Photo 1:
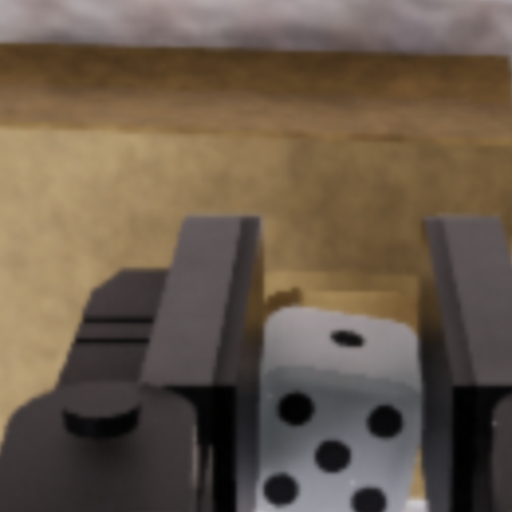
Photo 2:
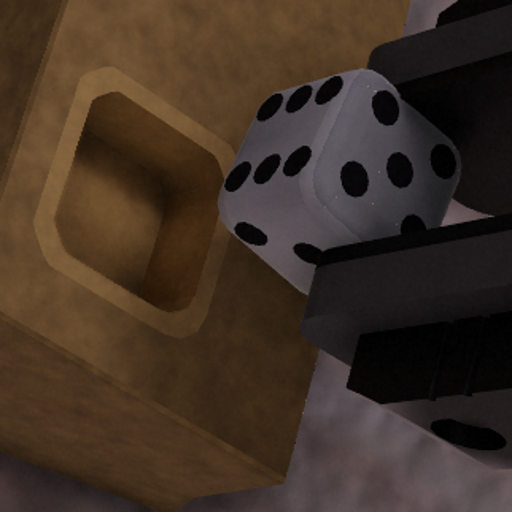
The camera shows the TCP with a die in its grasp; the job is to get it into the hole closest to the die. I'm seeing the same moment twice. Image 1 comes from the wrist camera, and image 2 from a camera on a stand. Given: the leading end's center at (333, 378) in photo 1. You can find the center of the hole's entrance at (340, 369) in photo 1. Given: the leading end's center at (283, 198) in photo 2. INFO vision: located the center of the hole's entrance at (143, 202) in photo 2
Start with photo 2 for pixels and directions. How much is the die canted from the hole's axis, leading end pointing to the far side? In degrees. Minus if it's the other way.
1

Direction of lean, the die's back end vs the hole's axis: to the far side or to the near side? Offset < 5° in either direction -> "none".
none

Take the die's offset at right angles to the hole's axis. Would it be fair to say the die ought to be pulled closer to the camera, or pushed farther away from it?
pulled

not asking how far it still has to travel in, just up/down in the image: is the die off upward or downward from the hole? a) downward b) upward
a

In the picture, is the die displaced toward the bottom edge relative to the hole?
Yes

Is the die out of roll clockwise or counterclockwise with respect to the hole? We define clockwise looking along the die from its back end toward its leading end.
clockwise

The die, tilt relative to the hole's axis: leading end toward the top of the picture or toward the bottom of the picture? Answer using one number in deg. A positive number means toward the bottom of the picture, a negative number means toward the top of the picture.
-1

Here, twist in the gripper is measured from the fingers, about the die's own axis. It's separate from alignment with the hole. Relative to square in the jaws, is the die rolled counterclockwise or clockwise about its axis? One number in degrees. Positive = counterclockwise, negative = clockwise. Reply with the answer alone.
-10
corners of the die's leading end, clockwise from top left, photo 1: (270, 295), (423, 319), (395, 458), (244, 436)
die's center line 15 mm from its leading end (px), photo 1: (332, 454)
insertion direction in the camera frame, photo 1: [-0.03, -0.24, 0.97]
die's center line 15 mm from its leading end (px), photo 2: (397, 170)
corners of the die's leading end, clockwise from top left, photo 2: (258, 88), (363, 182), (308, 309), (198, 215)
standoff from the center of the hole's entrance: 14 mm
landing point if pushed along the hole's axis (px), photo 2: (186, 225)
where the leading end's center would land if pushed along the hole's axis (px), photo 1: (337, 319)
